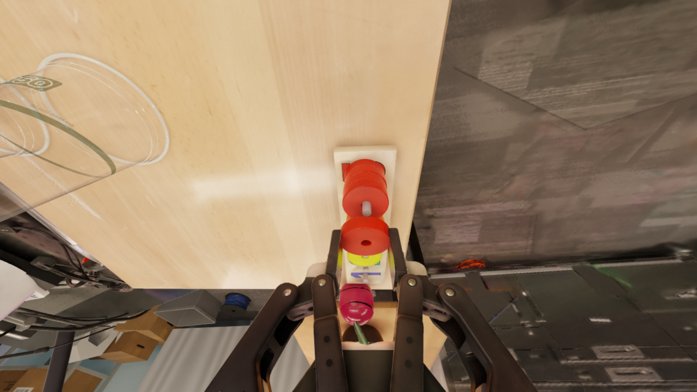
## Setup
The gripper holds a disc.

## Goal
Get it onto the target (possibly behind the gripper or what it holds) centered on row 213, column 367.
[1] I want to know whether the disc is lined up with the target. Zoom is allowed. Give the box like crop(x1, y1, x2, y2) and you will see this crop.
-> crop(320, 190, 420, 290)
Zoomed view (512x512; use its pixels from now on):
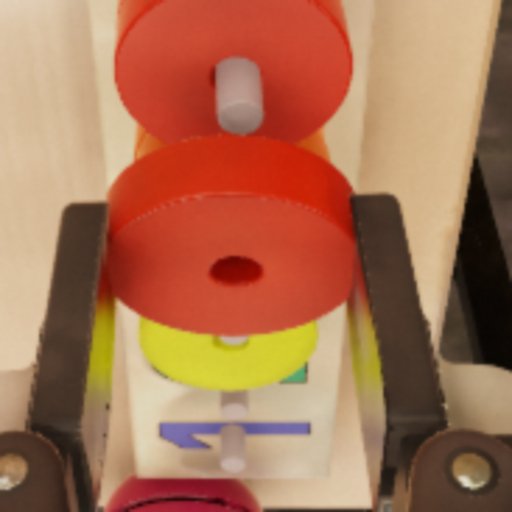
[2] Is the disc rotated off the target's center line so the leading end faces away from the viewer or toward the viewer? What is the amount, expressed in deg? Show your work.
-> If it were straight, the disc would be seen about 48° from end-on
It's seen about 55° from end-on
Its rear end leans 55 - 48 = 7° away from the viewer, so its leading end points toward the viewer
So: toward, 7°
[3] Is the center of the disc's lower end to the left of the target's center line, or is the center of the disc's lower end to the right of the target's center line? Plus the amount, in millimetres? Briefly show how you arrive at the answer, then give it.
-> Leading end at [230, 212], target at [240, 120]
Gap along the axis ≈ 9.2 mm
Pushed straight on, it lands at [228, 167]
Its miss has a component of 14.1 px to the left
Scale that way ≈ 6.68 px/mm
Offset = 14.1 / 6.68 = 2.1 mm
So: left, 2.1 mm
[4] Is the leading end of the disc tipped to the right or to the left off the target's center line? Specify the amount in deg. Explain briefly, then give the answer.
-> Leading end at [230, 212]
10 mm back along its center line: [231, 270]
If it were straight, that would be at [232, 265]
The difference has a component of 1.2 px to the left
At about 7.16 px/mm, that's 1.2 / 7.16 = 0.2 mm
Its rear end leans asin(0.2 / 10) = 1° that way, so its leading end points to the right
So: right, 1°
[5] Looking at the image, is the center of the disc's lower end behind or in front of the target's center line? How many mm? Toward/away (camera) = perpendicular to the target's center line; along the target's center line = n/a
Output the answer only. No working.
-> behind, 9.8 mm
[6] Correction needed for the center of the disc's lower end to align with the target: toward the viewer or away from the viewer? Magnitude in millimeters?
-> toward, 9.8 mm
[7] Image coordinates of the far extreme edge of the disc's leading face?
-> [234, 279]
